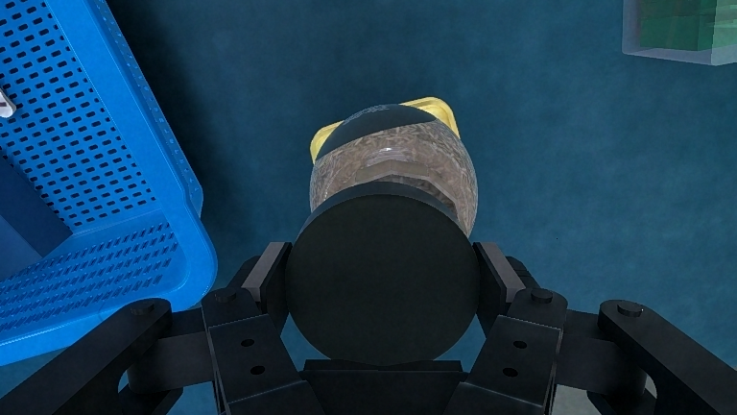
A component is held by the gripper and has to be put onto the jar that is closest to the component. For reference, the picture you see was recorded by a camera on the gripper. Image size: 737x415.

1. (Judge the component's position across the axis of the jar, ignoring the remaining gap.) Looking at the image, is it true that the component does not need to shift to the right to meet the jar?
No
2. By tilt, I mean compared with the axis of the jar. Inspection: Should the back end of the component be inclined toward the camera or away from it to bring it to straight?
The back end should be inclined 5° away from the camera.
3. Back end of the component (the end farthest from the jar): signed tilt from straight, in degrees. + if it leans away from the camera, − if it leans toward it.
-5°
